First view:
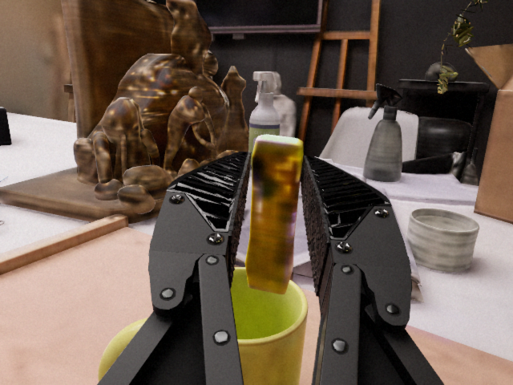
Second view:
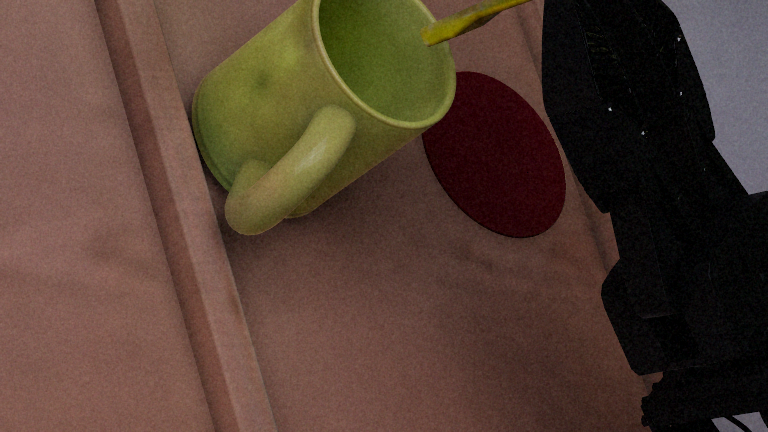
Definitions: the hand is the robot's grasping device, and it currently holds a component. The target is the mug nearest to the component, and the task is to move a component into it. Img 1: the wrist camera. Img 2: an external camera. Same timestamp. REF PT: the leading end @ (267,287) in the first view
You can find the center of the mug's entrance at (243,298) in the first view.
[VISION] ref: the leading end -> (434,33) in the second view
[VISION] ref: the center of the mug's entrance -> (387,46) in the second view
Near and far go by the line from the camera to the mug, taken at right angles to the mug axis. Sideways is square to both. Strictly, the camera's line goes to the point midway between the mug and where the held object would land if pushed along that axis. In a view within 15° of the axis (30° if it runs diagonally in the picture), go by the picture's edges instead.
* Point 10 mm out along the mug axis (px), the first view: (244,284)
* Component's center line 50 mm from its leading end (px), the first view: (272,216)
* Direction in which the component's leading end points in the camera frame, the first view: [-0.04, 0.86, 0.51]
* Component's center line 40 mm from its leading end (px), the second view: (505,5)
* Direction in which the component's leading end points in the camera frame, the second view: [-0.74, 0.25, 0.63]
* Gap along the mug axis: 13.7 mm
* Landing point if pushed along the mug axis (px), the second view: (414,48)
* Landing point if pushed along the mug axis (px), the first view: (266,307)

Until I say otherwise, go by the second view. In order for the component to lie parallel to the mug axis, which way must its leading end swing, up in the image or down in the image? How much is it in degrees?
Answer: Down, 12°

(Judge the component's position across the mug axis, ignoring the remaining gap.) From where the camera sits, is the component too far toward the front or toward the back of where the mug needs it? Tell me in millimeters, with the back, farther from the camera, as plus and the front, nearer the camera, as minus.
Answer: +14.2 mm

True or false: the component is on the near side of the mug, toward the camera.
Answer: False

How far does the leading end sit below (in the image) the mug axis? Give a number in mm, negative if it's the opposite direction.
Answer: 8.2

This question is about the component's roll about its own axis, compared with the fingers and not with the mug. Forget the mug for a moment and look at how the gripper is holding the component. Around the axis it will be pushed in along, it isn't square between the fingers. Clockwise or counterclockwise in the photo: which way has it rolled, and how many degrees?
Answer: clockwise, 11 degrees

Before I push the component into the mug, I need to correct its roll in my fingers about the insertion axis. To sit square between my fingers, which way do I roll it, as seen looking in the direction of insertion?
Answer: Counterclockwise
